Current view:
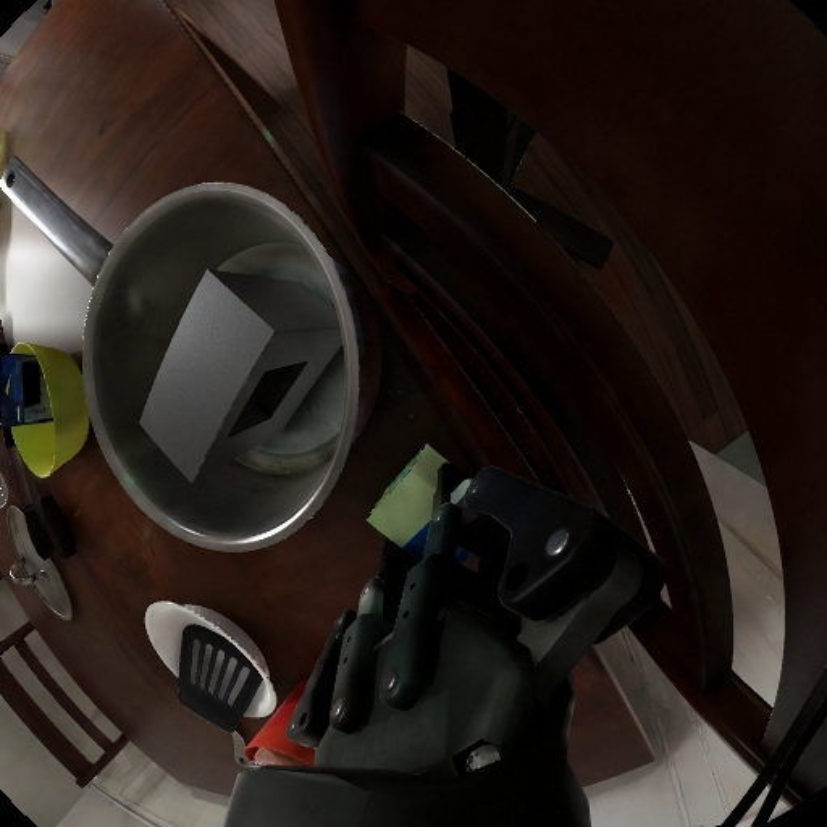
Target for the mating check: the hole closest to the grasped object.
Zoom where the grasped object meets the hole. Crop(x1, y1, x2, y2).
crop(220, 250, 560, 590)
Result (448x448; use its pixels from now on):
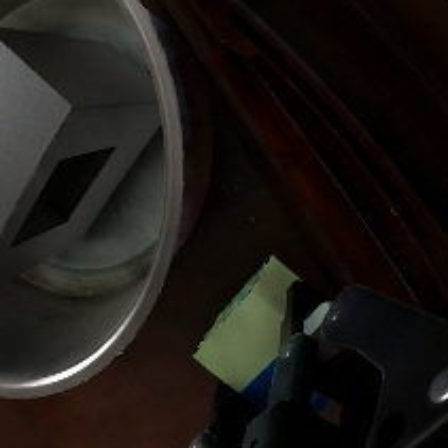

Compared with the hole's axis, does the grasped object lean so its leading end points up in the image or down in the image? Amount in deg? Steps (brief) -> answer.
Leading end at (233,304)
10 mm back along its center line: (257,323)
If it were straight, that would be at (256,323)
The difference has a component of 0.4 px up in the image
At about 3.02 px/mm, that's 0.4 / 3.02 = 0.1 mm
Its back end leans asin(0.1 / 10) = 1° that way, so its leading end points down in the image
Answer: Down, 1°

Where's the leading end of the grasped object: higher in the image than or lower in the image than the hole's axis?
Higher

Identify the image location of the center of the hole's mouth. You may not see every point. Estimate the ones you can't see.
(63,195)

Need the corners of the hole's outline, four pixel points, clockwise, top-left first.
(59,159), (117,145), (67,221), (7,250)

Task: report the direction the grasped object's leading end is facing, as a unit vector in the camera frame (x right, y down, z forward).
[-0.77, -0.64, 0.00]

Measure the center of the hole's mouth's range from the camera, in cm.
16.9 cm

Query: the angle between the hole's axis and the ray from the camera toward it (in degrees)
72°

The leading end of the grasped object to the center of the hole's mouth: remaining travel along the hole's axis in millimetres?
65.1 mm

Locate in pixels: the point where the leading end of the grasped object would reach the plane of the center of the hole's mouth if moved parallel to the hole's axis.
(88,175)
